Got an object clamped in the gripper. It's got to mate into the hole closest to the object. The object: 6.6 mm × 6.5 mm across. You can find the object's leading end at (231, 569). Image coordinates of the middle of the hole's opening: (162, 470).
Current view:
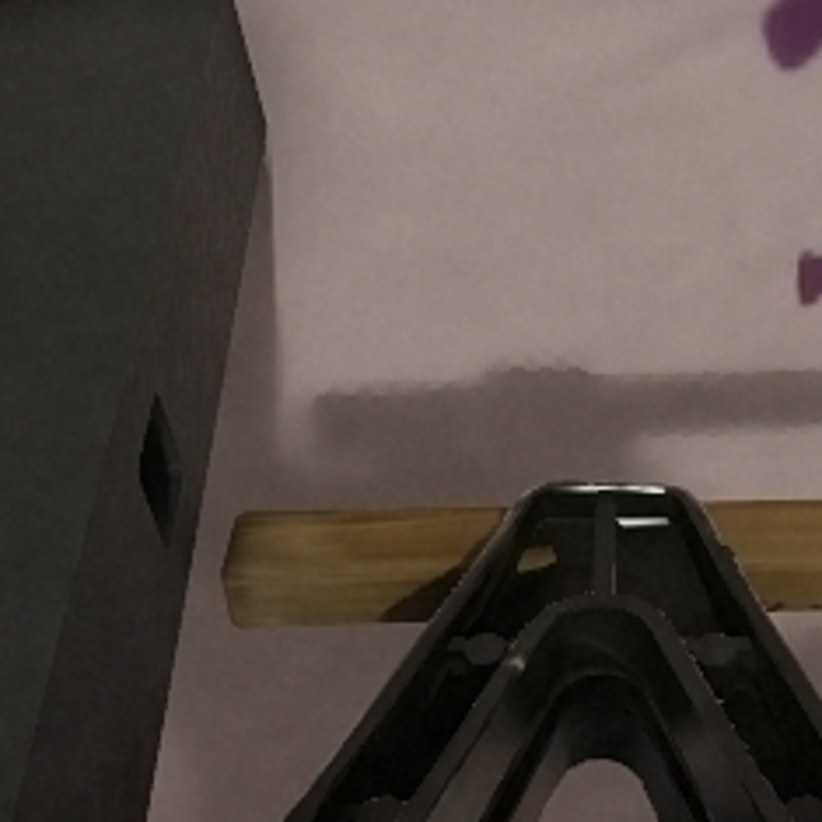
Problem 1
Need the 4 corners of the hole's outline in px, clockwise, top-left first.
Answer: (156, 386), (184, 468), (168, 556), (136, 473)

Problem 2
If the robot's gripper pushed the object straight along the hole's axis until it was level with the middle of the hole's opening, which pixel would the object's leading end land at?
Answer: (202, 573)

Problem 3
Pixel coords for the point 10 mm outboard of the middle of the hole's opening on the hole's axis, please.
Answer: (301, 450)

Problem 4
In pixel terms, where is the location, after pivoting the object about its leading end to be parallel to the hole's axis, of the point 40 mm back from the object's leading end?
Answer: (743, 491)

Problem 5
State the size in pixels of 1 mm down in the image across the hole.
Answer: 14.2

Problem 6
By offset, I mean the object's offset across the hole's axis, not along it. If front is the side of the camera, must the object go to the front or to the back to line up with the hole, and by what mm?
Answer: To the front, 8.9 mm.

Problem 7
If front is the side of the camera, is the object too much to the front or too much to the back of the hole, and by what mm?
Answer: Too much to the back, 8.9 mm.

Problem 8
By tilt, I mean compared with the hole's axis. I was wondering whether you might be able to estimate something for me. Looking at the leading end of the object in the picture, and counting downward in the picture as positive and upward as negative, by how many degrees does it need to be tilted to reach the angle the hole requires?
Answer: +7°

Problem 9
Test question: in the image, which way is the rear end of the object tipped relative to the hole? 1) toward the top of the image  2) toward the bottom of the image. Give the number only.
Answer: 2
